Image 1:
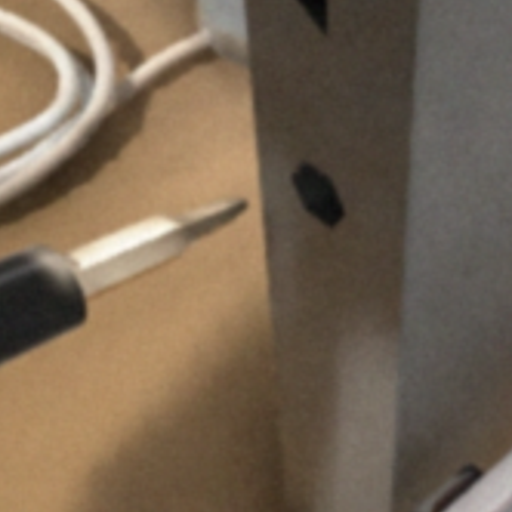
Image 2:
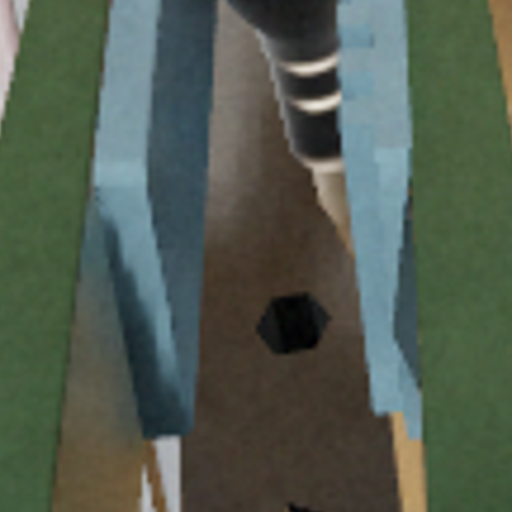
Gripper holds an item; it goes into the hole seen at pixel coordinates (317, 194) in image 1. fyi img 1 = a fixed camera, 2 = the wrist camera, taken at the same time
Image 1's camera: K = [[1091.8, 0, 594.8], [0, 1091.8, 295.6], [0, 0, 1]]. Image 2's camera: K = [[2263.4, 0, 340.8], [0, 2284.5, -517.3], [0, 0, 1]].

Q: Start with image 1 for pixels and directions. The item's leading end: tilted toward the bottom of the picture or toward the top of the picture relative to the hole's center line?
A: down

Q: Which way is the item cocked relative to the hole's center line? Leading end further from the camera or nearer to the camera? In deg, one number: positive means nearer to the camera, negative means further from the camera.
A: -8.7

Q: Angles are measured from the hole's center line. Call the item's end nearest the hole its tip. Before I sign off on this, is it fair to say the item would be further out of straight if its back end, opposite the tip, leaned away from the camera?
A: No

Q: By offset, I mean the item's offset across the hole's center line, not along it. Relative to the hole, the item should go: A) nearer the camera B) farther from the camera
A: A

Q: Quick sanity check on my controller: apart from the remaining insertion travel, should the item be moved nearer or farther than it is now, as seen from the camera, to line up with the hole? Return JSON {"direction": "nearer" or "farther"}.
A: {"direction": "nearer"}
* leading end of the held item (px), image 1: (245, 203)
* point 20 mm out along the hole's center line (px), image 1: (121, 325)
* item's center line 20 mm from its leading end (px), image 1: (39, 294)
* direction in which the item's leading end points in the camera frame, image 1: [0.54, -0.41, 0.73]
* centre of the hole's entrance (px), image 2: (292, 323)
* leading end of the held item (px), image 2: (356, 255)
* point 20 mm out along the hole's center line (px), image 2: (255, 155)
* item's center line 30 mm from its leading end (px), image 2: (313, 50)
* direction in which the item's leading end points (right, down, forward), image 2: [0.12, 0.75, 0.65]
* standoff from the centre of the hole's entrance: 2.6 mm
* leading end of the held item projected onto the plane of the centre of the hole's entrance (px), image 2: (361, 277)
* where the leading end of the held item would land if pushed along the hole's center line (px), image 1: (268, 188)

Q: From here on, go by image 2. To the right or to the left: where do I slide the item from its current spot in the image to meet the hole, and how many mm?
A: To the left, 6.6 mm

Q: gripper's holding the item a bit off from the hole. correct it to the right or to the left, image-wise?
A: to the left
